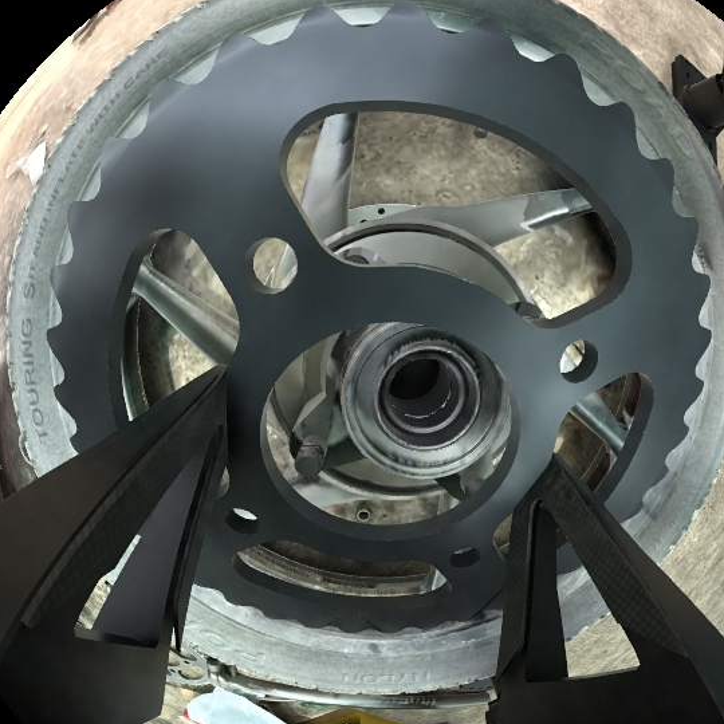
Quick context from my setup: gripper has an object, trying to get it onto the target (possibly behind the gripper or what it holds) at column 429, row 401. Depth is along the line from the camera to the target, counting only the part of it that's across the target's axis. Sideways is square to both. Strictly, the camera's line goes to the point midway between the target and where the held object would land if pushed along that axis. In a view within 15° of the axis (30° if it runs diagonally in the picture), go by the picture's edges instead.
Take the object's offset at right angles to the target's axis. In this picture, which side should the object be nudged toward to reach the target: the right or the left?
It should be nudged toward the right.
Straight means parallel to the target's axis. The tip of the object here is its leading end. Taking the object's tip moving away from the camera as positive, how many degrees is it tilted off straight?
-11°
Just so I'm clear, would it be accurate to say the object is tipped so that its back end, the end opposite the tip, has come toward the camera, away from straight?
No
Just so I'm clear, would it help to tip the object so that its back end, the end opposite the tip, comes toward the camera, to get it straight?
Yes
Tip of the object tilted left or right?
Right
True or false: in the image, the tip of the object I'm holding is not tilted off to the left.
True
